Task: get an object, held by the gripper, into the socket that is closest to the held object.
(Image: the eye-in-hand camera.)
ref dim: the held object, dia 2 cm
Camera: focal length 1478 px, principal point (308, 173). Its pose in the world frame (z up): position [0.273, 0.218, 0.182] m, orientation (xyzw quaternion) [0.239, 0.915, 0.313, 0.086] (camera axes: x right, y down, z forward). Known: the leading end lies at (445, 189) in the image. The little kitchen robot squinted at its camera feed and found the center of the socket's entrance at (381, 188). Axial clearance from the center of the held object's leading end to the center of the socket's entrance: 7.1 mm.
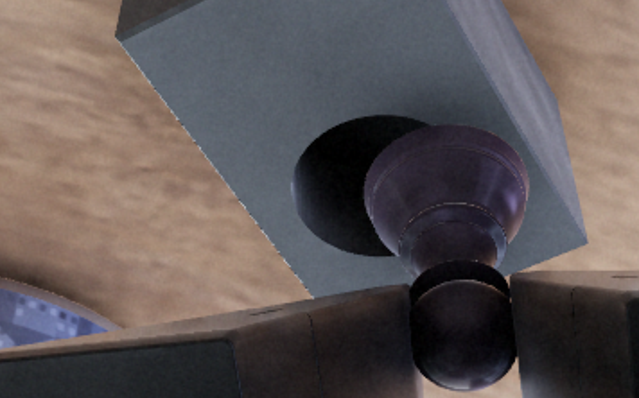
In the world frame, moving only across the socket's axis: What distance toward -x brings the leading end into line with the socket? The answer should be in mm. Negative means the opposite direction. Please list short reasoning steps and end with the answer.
Move to the right ≈ -7.9 mm, along [-0.92, 0.40, 0.00]
Move away from the viewer ≈ 4.7 mm, along [0.40, 0.92, 0.00]
x: -7.9 × -0.92 + 4.7 × 0.4 = 9.1 mm
=> -9.1
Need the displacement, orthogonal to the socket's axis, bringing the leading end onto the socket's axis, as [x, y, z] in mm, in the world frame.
[9.2, 1.2, 0.0]
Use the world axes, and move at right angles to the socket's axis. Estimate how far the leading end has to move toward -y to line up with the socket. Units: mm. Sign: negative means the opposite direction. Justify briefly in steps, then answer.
Move to the right ≈ -7.9 mm, along [-0.92, 0.40, 0.00]
Move away from the viewer ≈ 4.7 mm, along [0.40, 0.92, 0.00]
y: -7.9 × 0.4 + 4.7 × 0.92 = 1.2 mm
=> -1.2
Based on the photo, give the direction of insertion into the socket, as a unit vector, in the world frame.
[0.00, 0.00, -1.00]
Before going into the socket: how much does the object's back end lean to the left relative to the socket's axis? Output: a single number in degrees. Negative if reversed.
0
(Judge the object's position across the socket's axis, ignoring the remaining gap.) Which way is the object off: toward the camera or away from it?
Toward the camera, 4.7 mm.
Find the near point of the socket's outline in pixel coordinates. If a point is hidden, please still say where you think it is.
(375, 115)
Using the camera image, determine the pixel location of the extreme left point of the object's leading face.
(363, 196)
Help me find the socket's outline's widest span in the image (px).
181
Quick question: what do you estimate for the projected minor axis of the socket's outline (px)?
141
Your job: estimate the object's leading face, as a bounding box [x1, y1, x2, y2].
[363, 122, 527, 252]
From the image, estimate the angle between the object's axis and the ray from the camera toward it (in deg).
38
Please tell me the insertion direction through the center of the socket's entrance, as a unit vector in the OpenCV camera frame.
[0.01, -0.61, 0.79]
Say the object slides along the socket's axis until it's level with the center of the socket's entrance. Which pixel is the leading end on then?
(442, 154)
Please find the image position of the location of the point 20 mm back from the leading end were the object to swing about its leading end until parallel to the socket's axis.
(457, 301)
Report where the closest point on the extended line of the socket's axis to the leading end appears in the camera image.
(383, 224)
